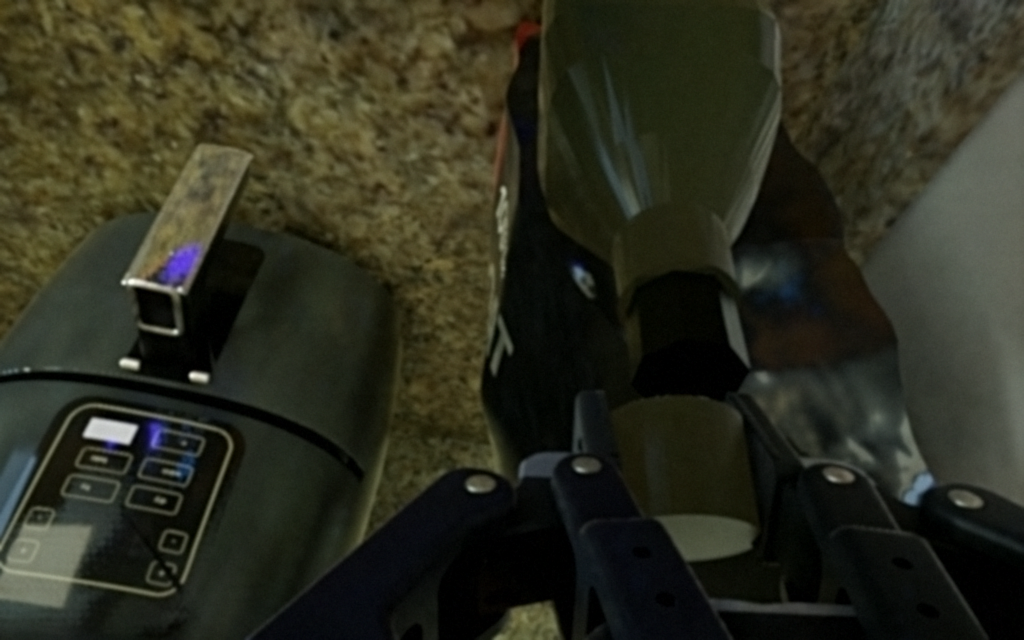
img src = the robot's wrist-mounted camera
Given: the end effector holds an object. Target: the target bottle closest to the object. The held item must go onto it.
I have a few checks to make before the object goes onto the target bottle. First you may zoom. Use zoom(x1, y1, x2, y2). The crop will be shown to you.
zoom(480, 230, 840, 590)
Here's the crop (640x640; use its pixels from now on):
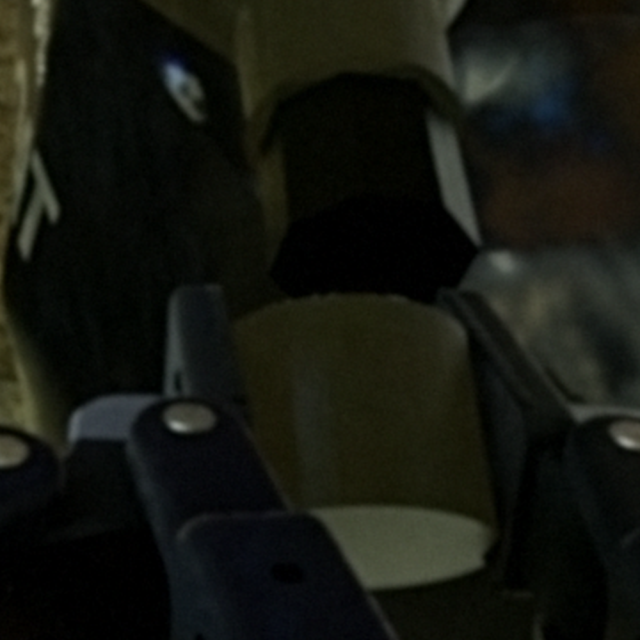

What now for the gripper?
Tilt the object's rear end 9.1° toward the viewer, pivoting on its leading end. Shift the object 6.1 mm to the right and 5.2 mm toward the viewer. Then push it straight on.
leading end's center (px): (335,350)
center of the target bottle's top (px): (373,262)
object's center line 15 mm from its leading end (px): (347,463)
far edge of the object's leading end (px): (344,399)
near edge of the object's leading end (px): (325,292)

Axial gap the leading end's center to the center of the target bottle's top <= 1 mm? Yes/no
no
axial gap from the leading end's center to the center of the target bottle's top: 9.3 mm
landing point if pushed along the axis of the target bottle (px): (328,291)
